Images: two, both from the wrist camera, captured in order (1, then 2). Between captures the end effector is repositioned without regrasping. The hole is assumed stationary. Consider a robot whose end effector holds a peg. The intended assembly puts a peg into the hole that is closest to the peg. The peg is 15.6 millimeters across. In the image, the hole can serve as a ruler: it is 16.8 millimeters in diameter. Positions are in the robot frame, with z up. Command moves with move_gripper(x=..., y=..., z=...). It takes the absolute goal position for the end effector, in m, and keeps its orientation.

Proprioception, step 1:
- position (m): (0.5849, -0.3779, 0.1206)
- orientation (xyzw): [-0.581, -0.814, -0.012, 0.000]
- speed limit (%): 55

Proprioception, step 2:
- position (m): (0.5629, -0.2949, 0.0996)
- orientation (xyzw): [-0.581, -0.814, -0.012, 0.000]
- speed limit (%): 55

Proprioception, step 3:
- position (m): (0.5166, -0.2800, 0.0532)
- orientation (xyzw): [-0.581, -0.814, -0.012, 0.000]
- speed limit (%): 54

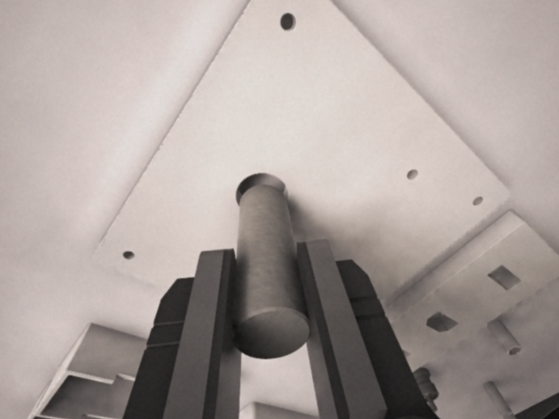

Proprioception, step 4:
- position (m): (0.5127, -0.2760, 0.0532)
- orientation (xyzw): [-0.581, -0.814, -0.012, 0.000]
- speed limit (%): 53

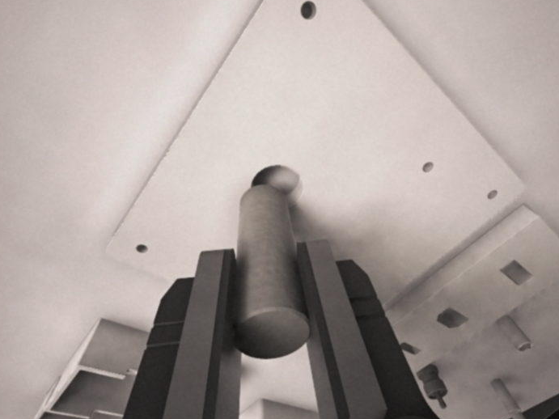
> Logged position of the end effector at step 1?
(0.5849, -0.3779, 0.1206)
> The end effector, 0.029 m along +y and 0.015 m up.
move_gripper(x=0.5127, y=-0.2470, z=0.0682)
